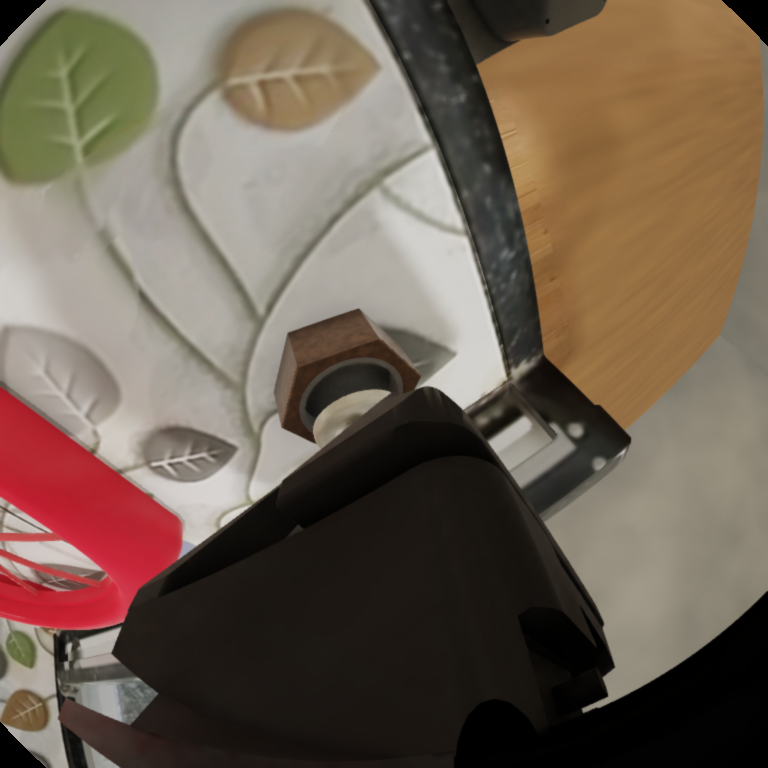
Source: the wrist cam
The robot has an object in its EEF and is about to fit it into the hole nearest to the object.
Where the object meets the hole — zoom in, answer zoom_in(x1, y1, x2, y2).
zoom_in(270, 300, 470, 500)
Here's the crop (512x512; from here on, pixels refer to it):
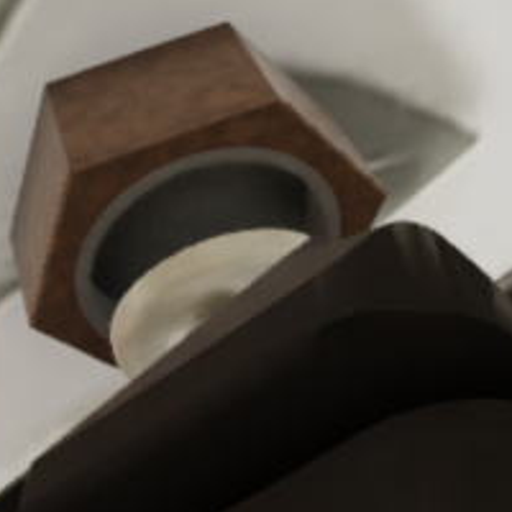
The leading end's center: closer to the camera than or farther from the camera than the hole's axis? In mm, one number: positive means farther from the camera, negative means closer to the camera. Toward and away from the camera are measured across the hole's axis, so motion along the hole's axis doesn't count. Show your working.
Leading end at (225, 305), hole at (212, 262)
Gap along the axis ≈ 4.3 mm
Pushed straight in, it lands at (214, 281)
Its miss has a component of 18.8 px farther from the camera
Scale that way ≈ 5.4 px/mm
Offset = 18.8 / 5.4 = 3.5 mm
=> +3.5
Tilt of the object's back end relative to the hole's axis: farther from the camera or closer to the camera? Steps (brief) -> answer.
Leading end at (225, 305)
10 mm back along its center line: (250, 370)
If it were straight, that would be at (251, 363)
The difference has a component of 7.1 px farther from the camera
At about 5.03 px/mm, that's 7.1 / 5.03 = 1.4 mm
Its back end leans asin(1.4 / 10) = 8° that way, so its leading end points closer to the camera
=> Farther
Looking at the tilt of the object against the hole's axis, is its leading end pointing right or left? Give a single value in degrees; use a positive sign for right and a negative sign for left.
+3
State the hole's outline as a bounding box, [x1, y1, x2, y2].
[90, 161, 327, 348]
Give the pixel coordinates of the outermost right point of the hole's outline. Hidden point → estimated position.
(325, 211)
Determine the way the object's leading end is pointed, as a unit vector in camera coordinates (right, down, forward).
[-0.34, -0.73, 0.59]
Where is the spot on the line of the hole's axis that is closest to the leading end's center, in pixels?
(223, 285)
